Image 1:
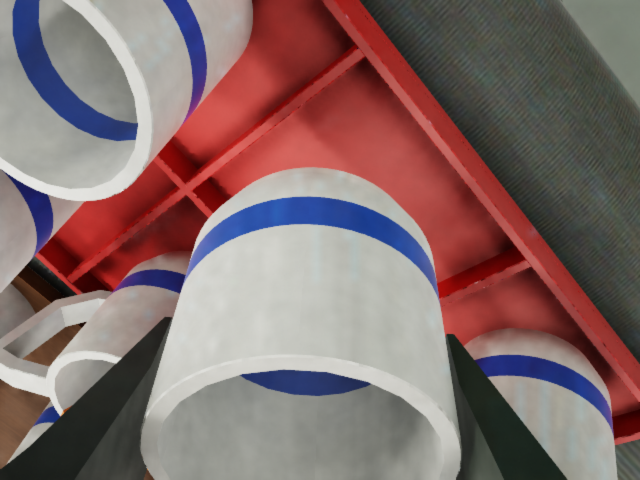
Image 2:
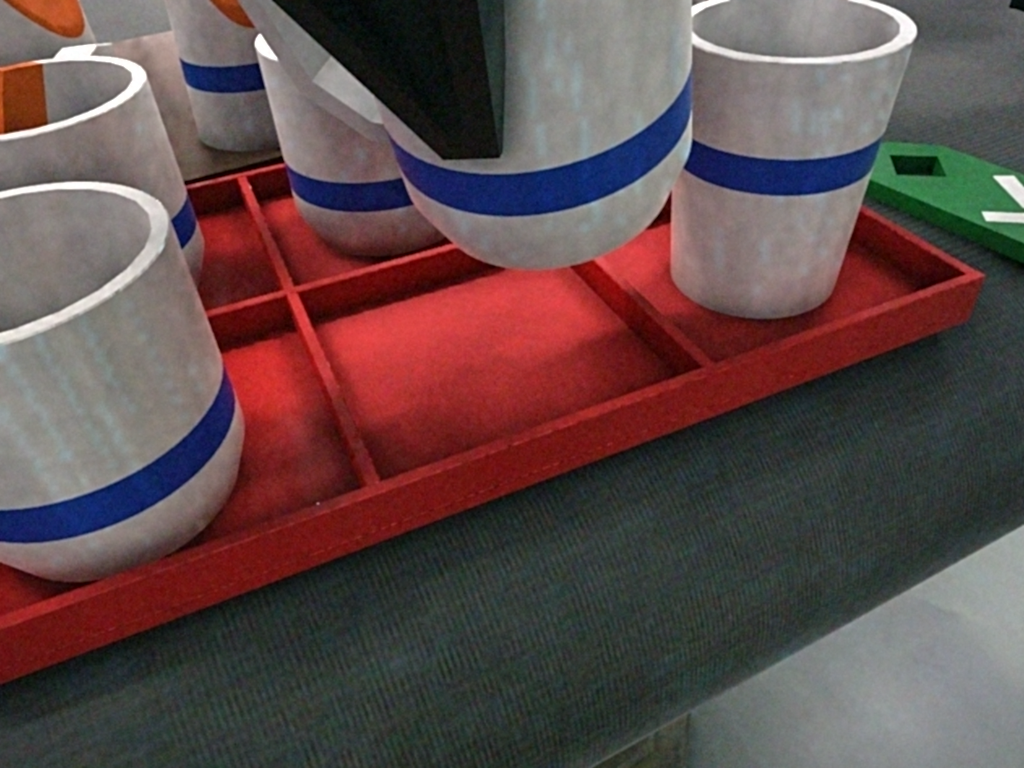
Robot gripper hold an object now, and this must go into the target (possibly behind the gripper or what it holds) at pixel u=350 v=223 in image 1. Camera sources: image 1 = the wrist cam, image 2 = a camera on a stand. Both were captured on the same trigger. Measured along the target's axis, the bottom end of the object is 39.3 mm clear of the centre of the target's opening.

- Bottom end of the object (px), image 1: (314, 250)
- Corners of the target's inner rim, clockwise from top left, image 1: (190, 190), (365, 55), (527, 260), (338, 345)
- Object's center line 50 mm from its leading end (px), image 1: (302, 423)
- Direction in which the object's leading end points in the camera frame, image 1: [0.04, -0.63, 0.78]
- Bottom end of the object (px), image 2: (551, 184)
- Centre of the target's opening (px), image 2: (483, 326)
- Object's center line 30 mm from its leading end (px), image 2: (527, 49)
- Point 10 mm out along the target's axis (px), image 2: (480, 291)
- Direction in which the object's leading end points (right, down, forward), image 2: [0.18, 0.59, 0.79]
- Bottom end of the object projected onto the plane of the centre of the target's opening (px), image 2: (555, 338)
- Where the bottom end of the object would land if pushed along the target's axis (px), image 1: (353, 172)
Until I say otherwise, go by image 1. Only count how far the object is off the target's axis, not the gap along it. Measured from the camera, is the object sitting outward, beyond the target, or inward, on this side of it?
Inward
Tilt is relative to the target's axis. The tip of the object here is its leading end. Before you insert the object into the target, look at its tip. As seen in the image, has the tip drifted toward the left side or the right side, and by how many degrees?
The left side, 14 degrees
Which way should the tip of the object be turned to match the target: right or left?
Right
